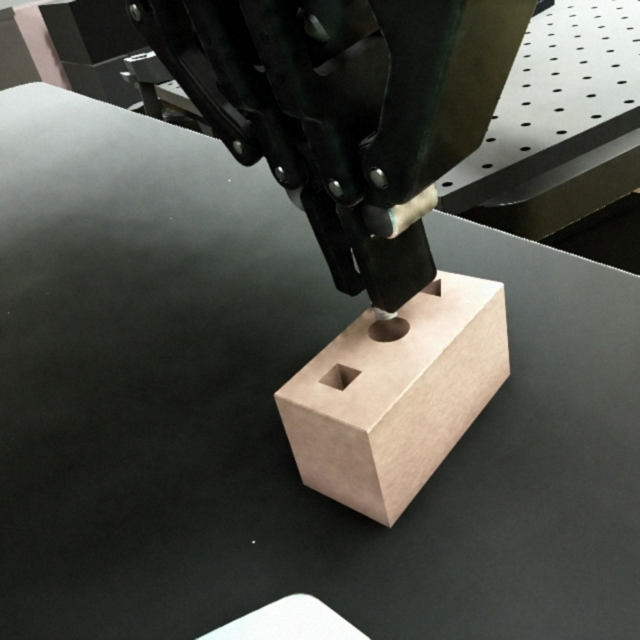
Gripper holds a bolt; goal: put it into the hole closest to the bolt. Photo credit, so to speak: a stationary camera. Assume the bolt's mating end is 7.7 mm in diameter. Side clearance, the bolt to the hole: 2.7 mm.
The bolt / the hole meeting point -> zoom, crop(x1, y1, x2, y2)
crop(340, 260, 440, 360)
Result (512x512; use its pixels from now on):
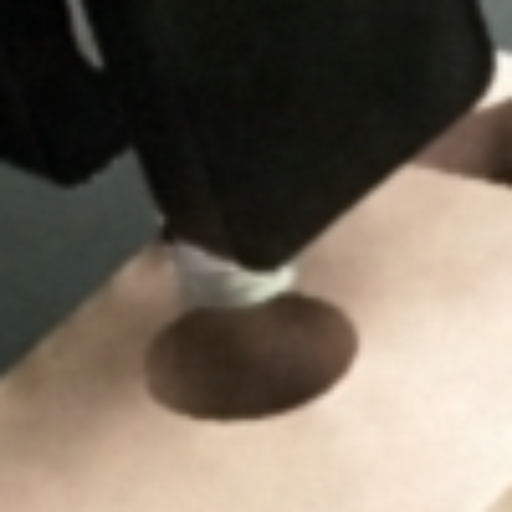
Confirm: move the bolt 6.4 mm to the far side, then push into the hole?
Not yet. That move goes the wrong way. Tilt the bolt's tail end 3° to the near side, pivoting on its bottom. Shift the bolt 6.4 mm to the near side. Then slide it straight in.
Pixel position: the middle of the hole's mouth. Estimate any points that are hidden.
(249,355)
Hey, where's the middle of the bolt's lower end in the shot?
(235,274)
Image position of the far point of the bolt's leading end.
(229,243)
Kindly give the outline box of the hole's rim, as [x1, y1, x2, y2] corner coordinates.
[139, 291, 359, 422]
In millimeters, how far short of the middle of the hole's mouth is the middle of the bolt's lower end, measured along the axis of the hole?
1.7 mm
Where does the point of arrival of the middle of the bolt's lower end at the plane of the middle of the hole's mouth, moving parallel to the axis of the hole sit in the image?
(240,296)
